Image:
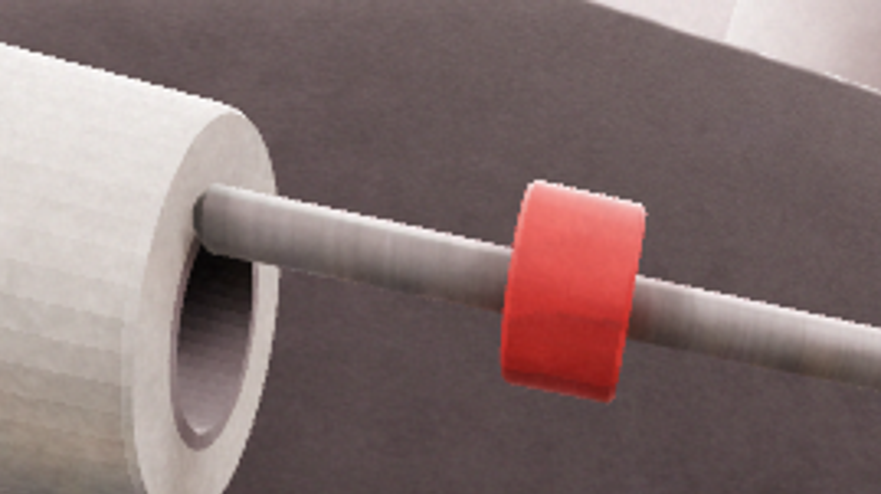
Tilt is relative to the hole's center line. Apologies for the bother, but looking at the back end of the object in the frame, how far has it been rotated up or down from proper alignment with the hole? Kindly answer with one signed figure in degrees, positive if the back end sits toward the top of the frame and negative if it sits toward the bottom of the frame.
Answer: +2°
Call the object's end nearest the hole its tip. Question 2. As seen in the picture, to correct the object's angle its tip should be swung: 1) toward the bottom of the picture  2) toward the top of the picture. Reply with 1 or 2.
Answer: 2
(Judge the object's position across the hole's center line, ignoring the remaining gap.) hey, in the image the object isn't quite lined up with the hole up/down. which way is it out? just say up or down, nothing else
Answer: up
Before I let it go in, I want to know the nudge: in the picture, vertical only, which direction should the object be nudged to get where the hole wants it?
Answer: Down
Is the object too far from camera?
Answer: No
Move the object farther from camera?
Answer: Yes
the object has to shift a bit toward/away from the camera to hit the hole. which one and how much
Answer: away, 7.7 mm
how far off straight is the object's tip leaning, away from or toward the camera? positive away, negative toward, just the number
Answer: +2°
